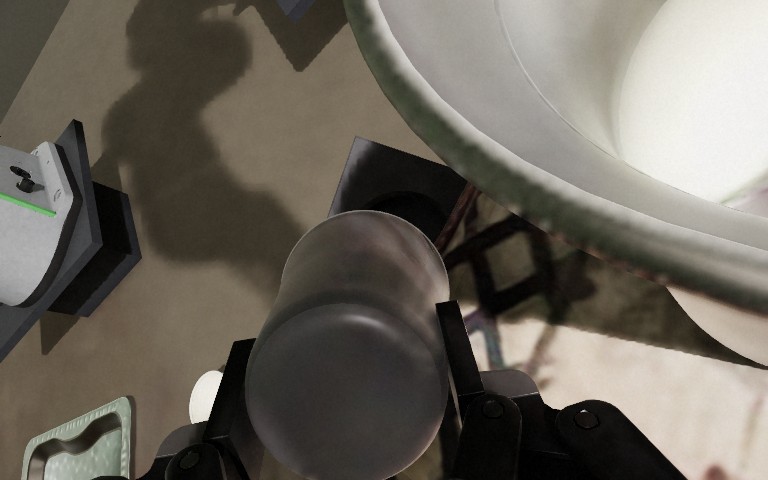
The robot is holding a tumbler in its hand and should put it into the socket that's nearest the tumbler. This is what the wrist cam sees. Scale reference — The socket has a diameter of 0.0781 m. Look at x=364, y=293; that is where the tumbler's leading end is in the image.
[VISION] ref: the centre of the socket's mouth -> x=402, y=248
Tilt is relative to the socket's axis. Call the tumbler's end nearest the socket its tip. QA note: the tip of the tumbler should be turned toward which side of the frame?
Right

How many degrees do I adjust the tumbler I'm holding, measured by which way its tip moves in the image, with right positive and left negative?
2°

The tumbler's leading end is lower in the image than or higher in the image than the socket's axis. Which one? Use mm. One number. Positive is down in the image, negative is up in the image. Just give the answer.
+22

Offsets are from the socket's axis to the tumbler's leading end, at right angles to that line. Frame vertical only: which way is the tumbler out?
Toward the bottom

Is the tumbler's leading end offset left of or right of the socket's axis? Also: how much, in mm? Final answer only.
16 mm left

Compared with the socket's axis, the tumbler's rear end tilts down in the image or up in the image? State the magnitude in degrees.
10° down

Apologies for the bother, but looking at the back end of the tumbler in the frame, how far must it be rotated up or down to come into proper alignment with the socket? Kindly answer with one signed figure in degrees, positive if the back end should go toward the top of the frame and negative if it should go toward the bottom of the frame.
+10°
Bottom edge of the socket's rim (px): x=402, y=307
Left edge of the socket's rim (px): x=344, y=248
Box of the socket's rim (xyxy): [344, 190, 461, 306]
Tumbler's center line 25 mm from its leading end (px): x=362, y=308
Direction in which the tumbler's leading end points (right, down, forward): [0.01, -0.14, 0.99]
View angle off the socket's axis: 1°
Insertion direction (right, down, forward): [0.04, 0.03, 1.00]

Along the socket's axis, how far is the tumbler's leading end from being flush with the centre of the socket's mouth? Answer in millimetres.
Hard to tell from nearly end-on: probably 96 to 132 mm. A look from the side would help.
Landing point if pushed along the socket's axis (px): x=378, y=281
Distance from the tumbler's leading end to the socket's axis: 27 mm
